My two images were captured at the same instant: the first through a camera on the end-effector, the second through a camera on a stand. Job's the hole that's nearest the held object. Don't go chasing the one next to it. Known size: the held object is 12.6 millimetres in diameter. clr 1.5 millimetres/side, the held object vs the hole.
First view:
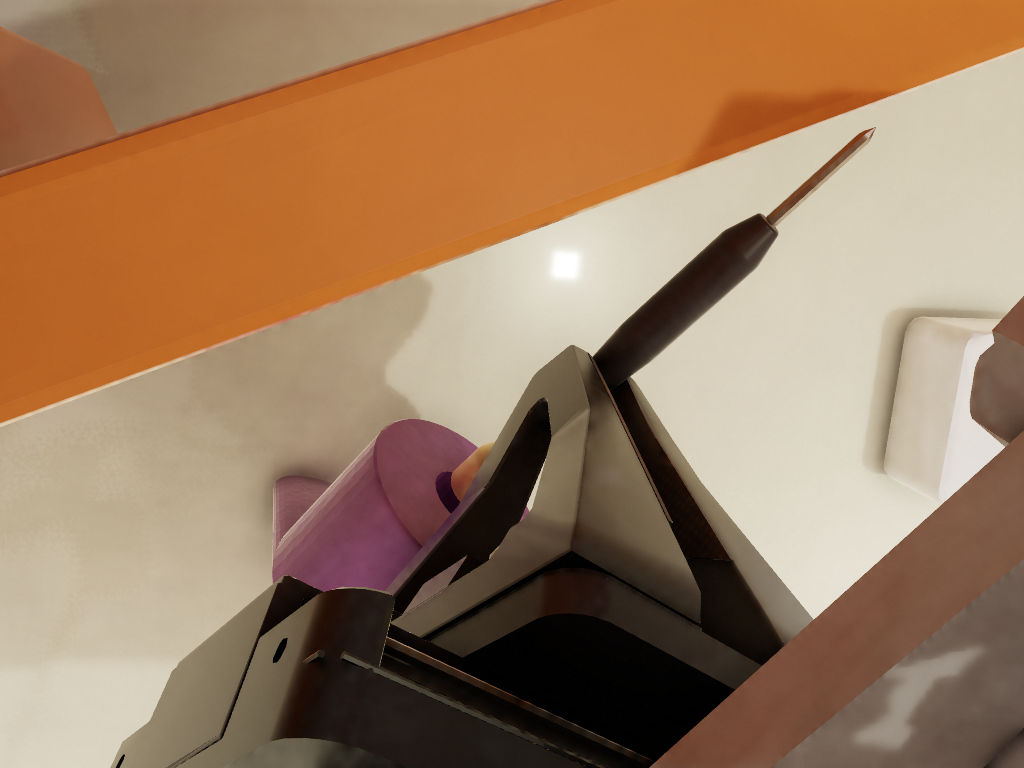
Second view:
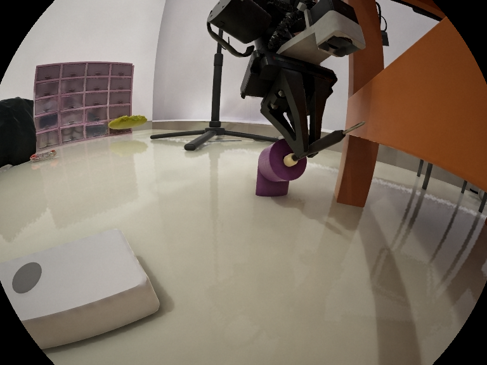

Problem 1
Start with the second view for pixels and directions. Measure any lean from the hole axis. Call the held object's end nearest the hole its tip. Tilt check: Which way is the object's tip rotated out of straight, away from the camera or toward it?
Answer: The tip is rotated 4° toward the camera.

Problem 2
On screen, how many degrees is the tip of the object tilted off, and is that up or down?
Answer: 5°, down

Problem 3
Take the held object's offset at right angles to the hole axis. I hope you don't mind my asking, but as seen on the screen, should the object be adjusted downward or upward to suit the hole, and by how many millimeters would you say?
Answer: Upward, 2 mm

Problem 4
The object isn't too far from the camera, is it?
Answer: No, it isn't.
